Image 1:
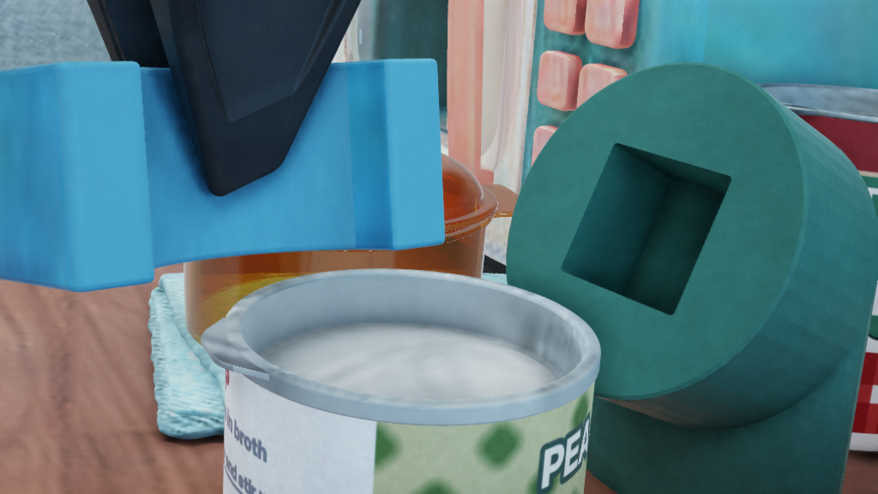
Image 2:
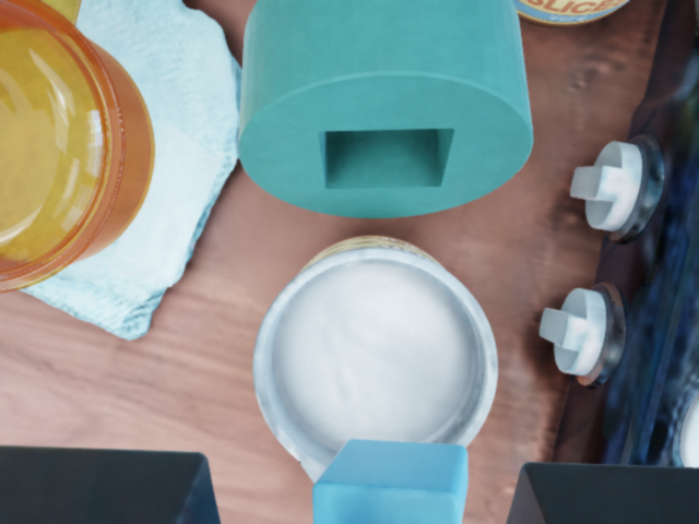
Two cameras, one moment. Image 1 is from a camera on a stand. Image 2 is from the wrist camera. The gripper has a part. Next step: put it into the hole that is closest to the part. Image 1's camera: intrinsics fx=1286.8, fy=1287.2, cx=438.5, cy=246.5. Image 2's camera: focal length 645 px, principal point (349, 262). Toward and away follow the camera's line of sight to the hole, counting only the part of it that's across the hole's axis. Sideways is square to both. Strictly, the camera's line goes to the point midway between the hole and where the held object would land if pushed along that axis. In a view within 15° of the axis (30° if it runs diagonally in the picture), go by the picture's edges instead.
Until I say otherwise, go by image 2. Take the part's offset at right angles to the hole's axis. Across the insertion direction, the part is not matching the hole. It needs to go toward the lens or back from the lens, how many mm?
Toward the lens, 10 mm.
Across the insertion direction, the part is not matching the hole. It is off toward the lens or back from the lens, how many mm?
Back from the lens, 10 mm.
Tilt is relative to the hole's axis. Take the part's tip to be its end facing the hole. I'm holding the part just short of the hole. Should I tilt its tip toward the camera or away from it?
Away from the camera.
